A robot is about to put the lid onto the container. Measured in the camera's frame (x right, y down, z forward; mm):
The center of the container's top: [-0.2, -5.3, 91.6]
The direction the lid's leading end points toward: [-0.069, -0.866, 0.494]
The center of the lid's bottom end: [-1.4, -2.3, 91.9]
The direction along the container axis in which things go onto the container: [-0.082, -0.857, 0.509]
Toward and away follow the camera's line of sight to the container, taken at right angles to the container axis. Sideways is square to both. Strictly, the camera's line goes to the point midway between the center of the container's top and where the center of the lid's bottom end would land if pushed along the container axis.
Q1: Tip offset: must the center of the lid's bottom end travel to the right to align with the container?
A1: yes
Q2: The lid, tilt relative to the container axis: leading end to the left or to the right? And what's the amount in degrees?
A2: right, 1°
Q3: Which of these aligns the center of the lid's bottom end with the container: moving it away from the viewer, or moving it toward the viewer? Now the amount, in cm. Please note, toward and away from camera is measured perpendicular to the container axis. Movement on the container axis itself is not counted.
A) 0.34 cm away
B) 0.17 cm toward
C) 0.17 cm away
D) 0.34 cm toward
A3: B
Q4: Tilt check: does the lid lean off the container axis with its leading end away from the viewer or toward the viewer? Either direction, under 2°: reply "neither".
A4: neither
